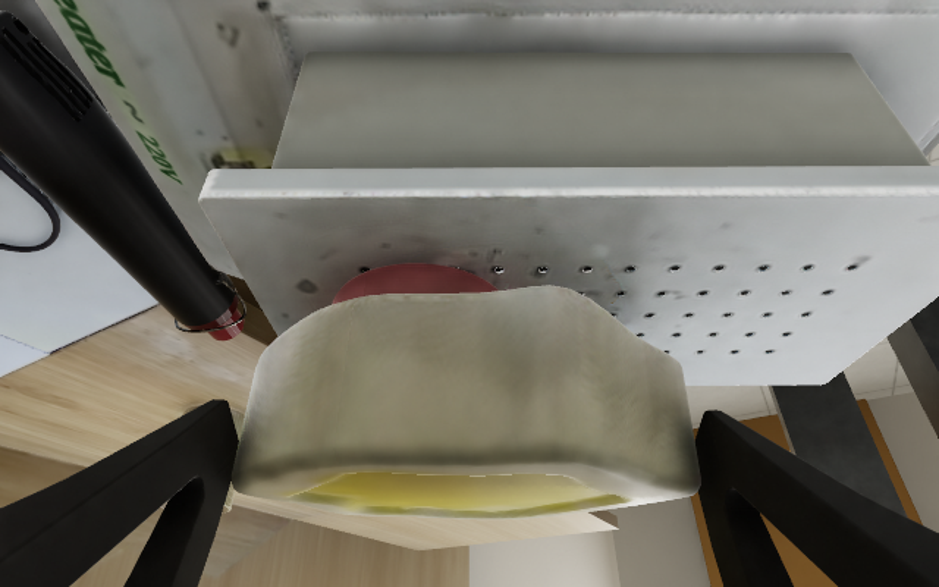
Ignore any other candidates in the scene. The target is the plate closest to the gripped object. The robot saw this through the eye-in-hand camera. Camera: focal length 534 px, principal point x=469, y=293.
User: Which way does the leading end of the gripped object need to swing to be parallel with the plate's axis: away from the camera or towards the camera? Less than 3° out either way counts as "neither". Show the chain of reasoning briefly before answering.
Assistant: If it were straight, the gripped object would be seen about 64° from end-on
It's seen about 70° from end-on
Its rear end leans 70 - 64 = 6° away from the camera, so its leading end points towards the camera
Answer: Away
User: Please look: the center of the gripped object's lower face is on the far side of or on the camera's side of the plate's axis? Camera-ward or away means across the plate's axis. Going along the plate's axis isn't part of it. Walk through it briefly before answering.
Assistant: Leading end at x=467, y=368, plate at x=591, y=316
Gap along the axis ≈ 15.1 mm
Pushed straight on, it lands at x=467, y=314
Its miss has a component of 10.6 px towards the camera
Scale that way ≈ 2.08 px/mm
Offset = 10.6 / 2.08 = 5.1 mm
Answer: Camera's side
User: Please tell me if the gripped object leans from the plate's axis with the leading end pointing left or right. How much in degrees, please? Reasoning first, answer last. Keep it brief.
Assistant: Leading end at x=467, y=368
20 mm back along its center line: x=466, y=454
If it were straight, that would be at x=467, y=452
The difference has a component of 2.8 px left
At about 4.55 px/mm, that's 2.8 / 4.55 = 0.6 mm
Its rear end leans asin(0.6 / 20) = 2° that way, so its leading end points right
Answer: Right, 2°
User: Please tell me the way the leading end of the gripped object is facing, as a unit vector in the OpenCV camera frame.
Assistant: [0.01, -0.88, 0.47]
